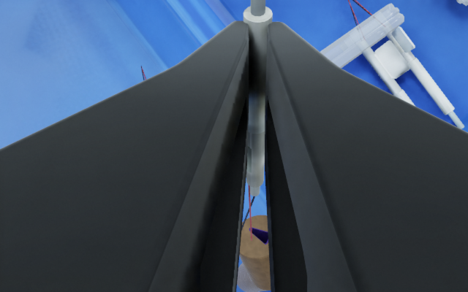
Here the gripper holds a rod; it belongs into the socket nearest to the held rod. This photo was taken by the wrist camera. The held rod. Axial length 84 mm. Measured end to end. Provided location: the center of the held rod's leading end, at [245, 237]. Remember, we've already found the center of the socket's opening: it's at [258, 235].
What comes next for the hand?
Tilt the rod's back end 11.4° left and 7.3° away from the camera, pivoting on its leading end. Move the rod 3.8 mm right and 5.8 mm away from the camera. Then push it straight in.
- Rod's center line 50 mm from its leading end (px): [244, 122]
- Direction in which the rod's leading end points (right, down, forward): [0.02, 0.64, 0.77]
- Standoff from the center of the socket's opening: 9.8 mm
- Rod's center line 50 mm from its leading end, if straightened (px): [193, 117]
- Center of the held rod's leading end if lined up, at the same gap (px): [251, 218]
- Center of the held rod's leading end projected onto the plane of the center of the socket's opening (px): [252, 255]
